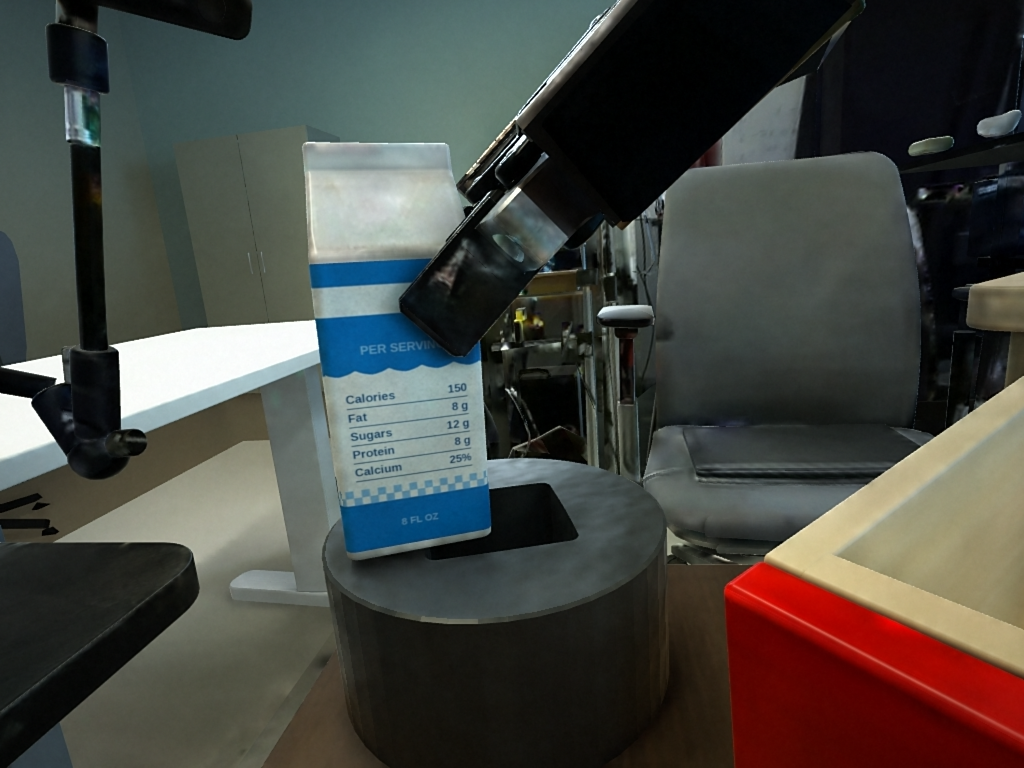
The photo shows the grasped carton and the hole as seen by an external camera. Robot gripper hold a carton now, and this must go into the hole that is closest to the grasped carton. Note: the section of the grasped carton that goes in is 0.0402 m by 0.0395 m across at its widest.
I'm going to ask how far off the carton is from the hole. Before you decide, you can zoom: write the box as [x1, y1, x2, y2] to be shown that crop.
[110, 110, 740, 740]
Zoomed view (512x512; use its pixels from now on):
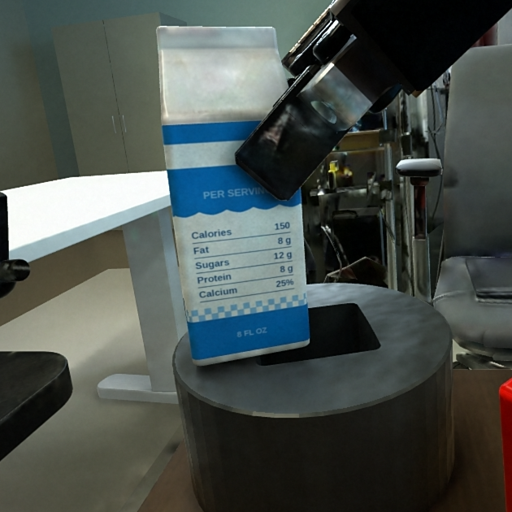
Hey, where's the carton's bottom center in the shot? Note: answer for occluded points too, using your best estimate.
[247, 333]
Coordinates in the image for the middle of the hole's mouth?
[312, 330]
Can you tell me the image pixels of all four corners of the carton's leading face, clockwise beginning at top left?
[192, 321], [288, 306], [311, 347], [192, 369]
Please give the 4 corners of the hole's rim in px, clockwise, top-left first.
[254, 315], [356, 301], [383, 348], [254, 367]
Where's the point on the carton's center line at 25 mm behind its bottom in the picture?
[241, 268]
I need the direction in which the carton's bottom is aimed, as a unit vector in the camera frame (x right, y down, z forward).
[0.05, 0.97, 0.22]
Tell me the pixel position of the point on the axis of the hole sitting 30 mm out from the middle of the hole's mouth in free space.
[306, 254]
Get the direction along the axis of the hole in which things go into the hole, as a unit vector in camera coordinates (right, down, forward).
[0.08, 0.97, 0.22]
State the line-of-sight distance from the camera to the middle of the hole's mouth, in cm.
17.9 cm
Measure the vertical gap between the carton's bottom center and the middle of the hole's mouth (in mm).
3
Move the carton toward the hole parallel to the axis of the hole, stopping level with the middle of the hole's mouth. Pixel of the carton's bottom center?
[248, 340]
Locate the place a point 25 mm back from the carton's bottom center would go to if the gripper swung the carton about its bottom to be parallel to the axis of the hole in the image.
[239, 269]
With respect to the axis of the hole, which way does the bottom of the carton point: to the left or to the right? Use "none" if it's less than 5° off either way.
none
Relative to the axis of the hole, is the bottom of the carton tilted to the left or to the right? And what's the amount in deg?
1.3° left
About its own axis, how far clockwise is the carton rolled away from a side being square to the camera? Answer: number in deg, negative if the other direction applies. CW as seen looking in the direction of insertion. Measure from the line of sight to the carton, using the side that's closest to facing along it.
-4.5
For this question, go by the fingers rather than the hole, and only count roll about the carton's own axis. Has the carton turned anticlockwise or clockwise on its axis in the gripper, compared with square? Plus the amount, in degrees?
3.7° anticlockwise
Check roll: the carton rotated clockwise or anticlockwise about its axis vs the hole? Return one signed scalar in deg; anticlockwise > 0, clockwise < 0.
7.8
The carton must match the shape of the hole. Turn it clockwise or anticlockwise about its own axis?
clockwise
